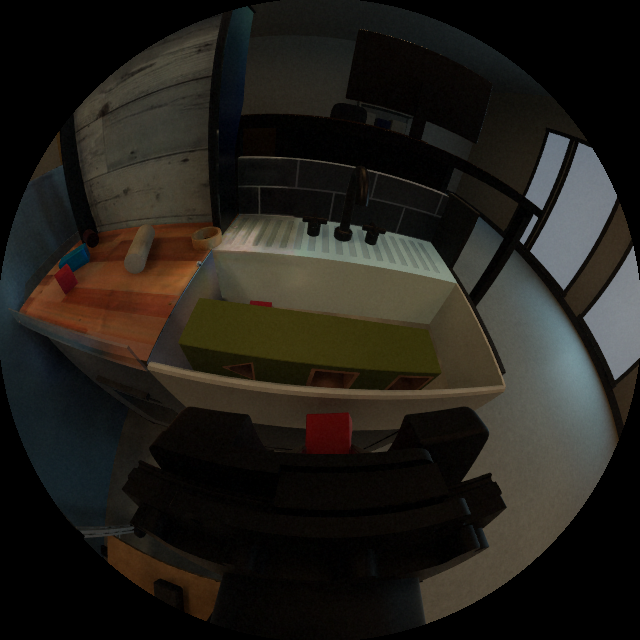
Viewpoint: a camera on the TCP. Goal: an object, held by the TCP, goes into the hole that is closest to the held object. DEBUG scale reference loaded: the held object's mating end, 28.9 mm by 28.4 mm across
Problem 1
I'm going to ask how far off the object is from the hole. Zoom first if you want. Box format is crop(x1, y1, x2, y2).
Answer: crop(260, 340, 390, 470)
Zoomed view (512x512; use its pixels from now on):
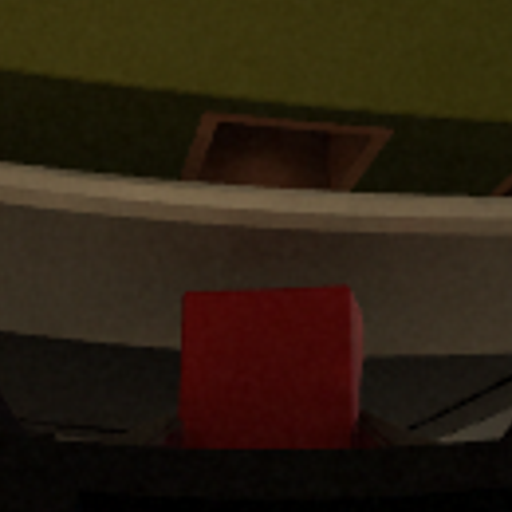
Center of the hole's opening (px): (279, 162)
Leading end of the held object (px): (278, 303)
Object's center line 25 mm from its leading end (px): (277, 436)
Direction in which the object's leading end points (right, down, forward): [0.02, -0.80, 0.60]
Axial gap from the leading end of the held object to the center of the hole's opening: 33 mm
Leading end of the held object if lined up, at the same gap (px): (280, 312)
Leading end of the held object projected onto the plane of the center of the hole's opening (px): (277, 147)
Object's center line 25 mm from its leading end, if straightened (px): (278, 435)
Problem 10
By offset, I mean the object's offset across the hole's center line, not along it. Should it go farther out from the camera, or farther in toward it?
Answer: Farther out from the camera, 7 mm.
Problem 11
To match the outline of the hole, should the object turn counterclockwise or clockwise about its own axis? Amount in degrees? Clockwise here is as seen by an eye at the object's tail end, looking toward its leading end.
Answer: Clockwise, 23 deg
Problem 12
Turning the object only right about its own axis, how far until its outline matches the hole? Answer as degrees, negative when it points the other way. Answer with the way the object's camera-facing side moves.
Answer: 23
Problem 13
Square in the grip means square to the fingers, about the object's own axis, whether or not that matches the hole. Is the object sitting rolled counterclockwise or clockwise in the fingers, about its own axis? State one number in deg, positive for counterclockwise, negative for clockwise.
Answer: 10
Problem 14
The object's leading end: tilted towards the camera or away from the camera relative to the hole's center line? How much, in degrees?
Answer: Towards, 4 deg
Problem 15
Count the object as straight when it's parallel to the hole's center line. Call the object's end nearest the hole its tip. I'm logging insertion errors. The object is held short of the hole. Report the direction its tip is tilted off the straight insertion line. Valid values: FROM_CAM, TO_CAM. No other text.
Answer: TO_CAM
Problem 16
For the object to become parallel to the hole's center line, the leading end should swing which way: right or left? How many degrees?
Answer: 0 deg
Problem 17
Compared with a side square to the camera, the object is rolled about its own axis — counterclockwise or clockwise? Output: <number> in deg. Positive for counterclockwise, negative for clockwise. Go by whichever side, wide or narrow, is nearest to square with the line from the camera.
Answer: 9
